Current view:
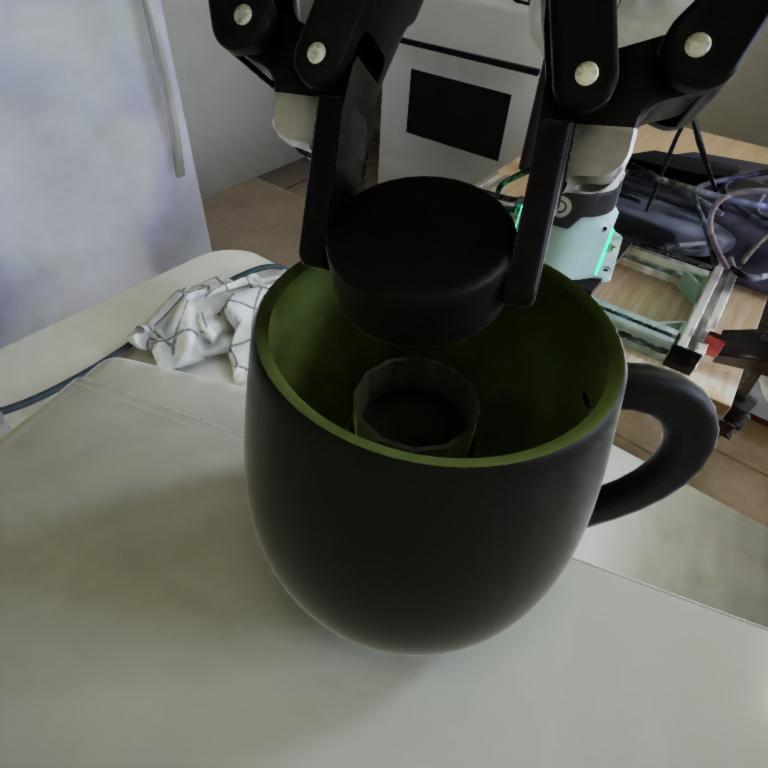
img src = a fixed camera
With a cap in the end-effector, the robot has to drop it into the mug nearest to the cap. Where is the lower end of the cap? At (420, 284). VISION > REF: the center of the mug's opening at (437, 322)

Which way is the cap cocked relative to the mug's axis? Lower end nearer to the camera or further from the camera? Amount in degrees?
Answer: 11° further
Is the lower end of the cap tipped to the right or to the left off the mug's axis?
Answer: Right
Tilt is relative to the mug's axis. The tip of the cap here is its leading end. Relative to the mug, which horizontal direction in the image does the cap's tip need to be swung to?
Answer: Left
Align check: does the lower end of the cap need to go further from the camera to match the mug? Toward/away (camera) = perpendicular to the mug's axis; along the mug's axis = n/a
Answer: No
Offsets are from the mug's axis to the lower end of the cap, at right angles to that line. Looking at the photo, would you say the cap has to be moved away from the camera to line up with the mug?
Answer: No
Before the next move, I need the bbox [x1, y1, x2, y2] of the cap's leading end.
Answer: [335, 229, 508, 350]
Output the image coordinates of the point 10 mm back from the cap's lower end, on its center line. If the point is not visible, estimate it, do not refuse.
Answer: (420, 253)
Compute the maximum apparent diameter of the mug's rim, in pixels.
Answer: 347
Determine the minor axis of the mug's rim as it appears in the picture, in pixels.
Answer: 215
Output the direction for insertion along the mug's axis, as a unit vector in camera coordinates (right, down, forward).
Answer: [-0.06, 0.71, 0.70]
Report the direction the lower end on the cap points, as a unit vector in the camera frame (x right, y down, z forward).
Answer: [0.06, 0.58, 0.81]
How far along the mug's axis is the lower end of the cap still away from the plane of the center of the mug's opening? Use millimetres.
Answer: 4.9 mm
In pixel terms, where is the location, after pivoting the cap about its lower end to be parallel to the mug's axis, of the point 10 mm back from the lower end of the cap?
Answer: (425, 248)
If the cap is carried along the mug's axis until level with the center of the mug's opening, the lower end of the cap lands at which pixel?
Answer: (418, 300)
